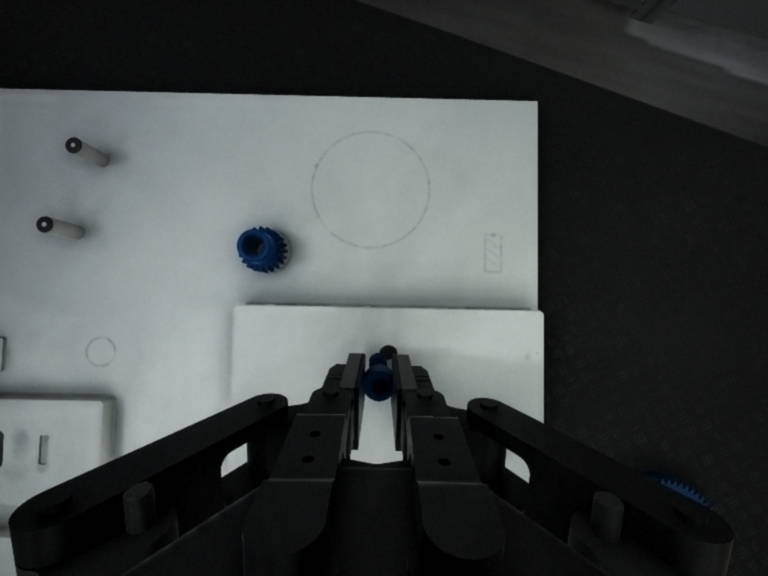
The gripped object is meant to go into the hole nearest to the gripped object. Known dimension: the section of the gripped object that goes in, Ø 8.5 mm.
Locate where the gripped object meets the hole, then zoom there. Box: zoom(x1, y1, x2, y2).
zoom(330, 310, 430, 410)
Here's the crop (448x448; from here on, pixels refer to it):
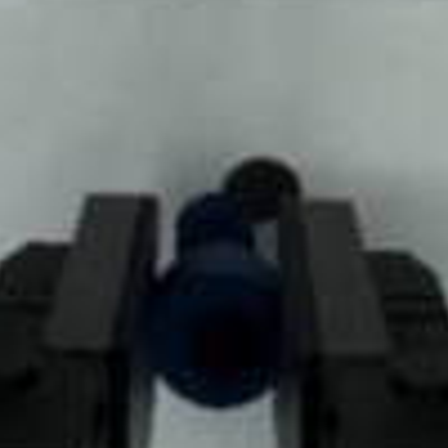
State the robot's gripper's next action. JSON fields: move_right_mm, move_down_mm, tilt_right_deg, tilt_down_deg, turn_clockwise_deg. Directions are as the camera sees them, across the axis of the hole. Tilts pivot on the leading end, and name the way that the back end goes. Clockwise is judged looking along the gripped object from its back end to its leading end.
{"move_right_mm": 5.1, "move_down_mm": -2.6, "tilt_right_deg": -2, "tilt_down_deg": -11, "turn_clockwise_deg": 0}
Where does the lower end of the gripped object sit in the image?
(214, 228)
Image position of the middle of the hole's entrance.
(261, 200)
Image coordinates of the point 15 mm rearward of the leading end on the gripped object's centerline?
(217, 282)
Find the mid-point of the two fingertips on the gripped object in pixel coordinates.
(216, 325)
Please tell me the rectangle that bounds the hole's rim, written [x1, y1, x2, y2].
[220, 158, 303, 242]
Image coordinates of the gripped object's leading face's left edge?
(174, 229)
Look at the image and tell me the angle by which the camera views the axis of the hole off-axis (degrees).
8
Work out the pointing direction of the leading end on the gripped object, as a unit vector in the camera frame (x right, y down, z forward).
[-0.04, -0.15, 0.99]
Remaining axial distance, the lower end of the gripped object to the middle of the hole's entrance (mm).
Hard to tell from nearly end-on: about 0 to 17 mm. A look from the side would help.
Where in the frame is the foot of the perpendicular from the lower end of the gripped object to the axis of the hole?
(262, 203)
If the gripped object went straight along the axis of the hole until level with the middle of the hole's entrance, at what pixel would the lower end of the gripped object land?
(214, 225)
